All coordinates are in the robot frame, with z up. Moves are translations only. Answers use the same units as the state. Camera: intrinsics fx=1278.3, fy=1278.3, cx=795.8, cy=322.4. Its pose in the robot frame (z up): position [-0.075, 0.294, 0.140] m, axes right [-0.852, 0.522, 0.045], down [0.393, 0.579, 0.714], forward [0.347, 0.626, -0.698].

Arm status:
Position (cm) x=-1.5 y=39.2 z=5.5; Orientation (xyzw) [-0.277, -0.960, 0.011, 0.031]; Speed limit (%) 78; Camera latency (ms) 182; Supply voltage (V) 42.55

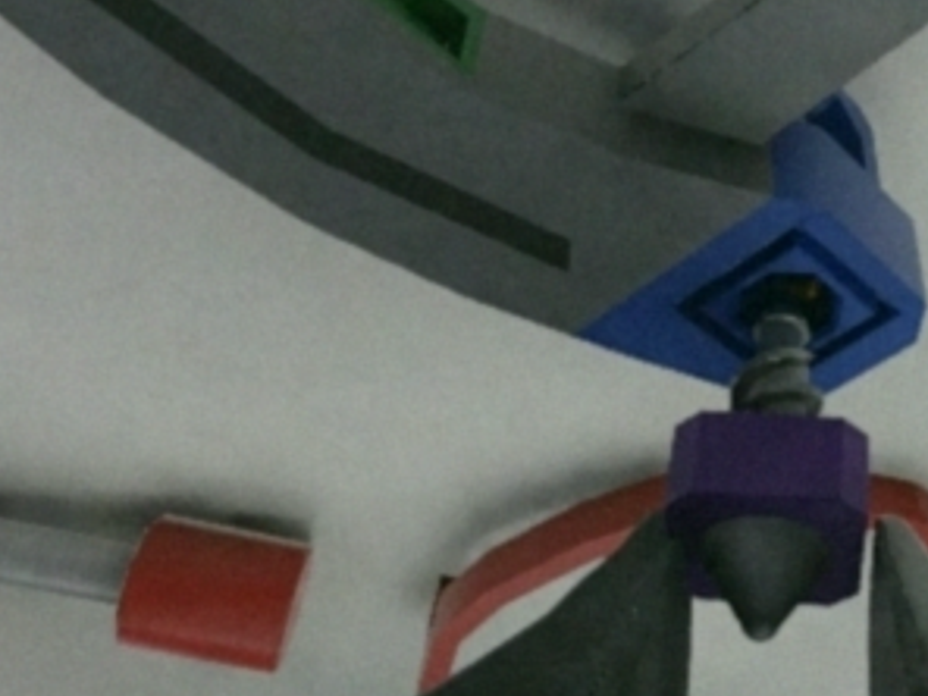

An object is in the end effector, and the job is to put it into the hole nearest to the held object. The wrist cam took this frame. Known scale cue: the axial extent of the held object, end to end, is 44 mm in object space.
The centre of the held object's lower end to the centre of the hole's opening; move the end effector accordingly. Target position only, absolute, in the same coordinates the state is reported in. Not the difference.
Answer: x=-1.6 y=39.2 z=5.5

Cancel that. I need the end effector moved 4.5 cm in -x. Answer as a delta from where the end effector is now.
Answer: x=-4.5 y=0.0 z=0.0
